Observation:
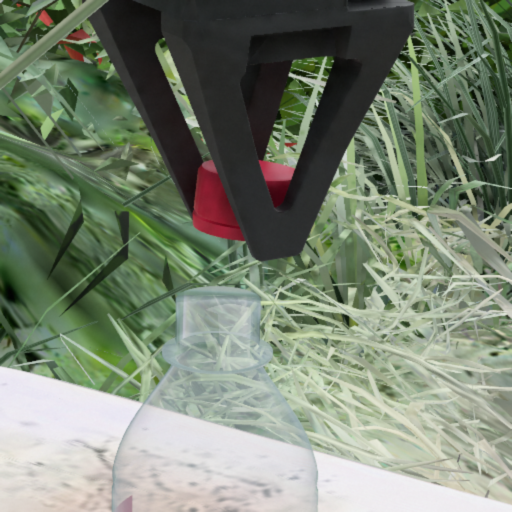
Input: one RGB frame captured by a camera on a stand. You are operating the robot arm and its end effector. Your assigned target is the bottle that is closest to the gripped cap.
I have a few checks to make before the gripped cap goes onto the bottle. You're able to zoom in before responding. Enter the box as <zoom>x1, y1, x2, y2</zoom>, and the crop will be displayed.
<zoom>160, 160, 370, 370</zoom>
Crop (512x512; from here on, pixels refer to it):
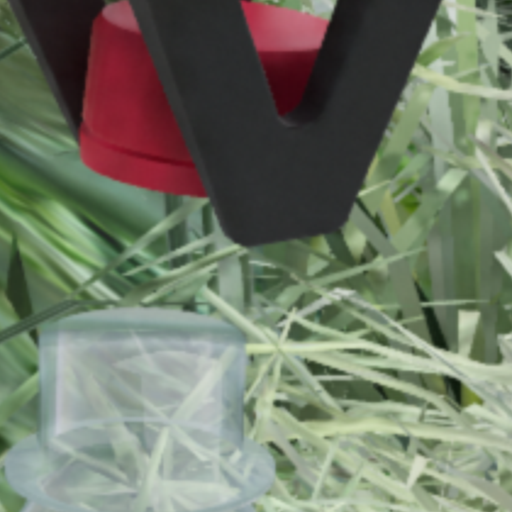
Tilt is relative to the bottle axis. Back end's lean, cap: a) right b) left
a
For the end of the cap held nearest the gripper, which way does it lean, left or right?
right
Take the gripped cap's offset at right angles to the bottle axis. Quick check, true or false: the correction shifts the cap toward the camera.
True
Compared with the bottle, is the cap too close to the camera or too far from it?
Too far
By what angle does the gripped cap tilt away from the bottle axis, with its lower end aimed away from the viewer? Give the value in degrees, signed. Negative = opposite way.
-3
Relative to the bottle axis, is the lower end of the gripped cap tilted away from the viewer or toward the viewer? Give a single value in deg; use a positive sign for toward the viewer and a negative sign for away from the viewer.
3
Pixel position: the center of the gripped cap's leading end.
(211, 167)
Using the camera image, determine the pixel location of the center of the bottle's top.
(142, 340)
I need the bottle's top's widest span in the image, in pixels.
207
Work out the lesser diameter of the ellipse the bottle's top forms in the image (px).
67
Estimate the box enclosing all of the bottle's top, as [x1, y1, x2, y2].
[39, 307, 246, 374]
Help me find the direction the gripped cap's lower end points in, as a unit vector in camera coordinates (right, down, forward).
[-0.10, 0.96, 0.25]
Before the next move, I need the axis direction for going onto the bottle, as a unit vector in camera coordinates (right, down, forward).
[-0.02, 0.95, 0.30]
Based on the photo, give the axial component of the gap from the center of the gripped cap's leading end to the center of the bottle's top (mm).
20.4
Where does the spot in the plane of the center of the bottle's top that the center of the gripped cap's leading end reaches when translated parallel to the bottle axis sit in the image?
(207, 327)
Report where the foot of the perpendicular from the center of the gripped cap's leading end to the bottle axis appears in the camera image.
(144, 178)
